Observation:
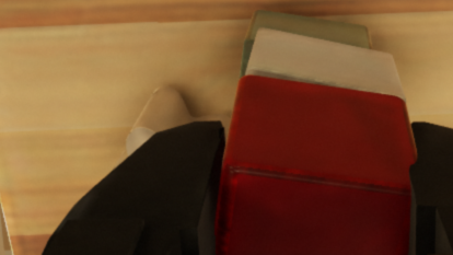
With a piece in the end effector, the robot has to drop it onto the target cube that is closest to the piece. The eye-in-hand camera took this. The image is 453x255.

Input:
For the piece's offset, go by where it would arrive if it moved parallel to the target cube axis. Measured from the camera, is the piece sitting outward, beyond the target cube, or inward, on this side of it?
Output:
Inward
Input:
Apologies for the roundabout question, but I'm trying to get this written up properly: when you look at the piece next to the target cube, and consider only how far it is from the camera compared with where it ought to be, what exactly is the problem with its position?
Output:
It's too close to the camera
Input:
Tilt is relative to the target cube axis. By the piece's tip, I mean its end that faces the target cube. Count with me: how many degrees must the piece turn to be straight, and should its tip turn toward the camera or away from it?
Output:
8 degrees, away from the camera.
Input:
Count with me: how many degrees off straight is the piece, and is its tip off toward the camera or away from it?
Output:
8 degrees, toward the camera.
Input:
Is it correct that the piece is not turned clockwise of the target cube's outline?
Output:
Yes
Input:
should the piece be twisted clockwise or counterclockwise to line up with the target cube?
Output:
clockwise
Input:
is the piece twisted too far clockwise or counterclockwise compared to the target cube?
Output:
counterclockwise
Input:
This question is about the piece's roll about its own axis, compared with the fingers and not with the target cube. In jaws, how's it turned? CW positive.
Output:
+10°
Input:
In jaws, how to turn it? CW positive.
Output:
-10°
